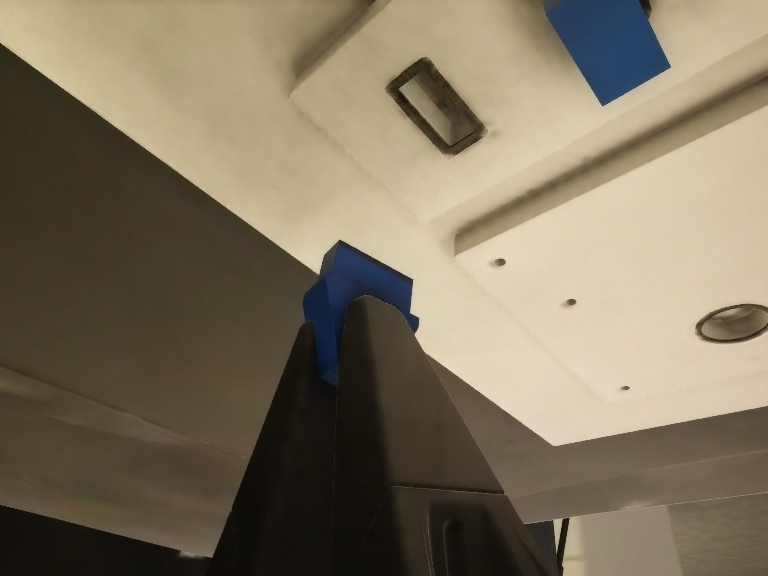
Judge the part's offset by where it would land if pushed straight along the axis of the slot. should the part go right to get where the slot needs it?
yes
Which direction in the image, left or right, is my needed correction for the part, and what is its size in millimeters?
Right, 10.2 mm
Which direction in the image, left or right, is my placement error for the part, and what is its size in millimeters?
Left, 10.2 mm
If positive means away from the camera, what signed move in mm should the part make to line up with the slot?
-16.0 mm
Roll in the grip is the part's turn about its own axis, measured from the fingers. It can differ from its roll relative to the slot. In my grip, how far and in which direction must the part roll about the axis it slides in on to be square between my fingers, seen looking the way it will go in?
13° clockwise
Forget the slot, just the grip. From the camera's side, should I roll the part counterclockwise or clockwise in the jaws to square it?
clockwise
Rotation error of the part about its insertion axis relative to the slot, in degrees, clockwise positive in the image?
-12
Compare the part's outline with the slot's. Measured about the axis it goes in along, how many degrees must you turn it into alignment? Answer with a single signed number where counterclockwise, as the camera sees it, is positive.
-12 degrees
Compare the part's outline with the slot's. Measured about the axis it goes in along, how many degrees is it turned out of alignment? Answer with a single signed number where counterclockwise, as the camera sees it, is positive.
+12 degrees
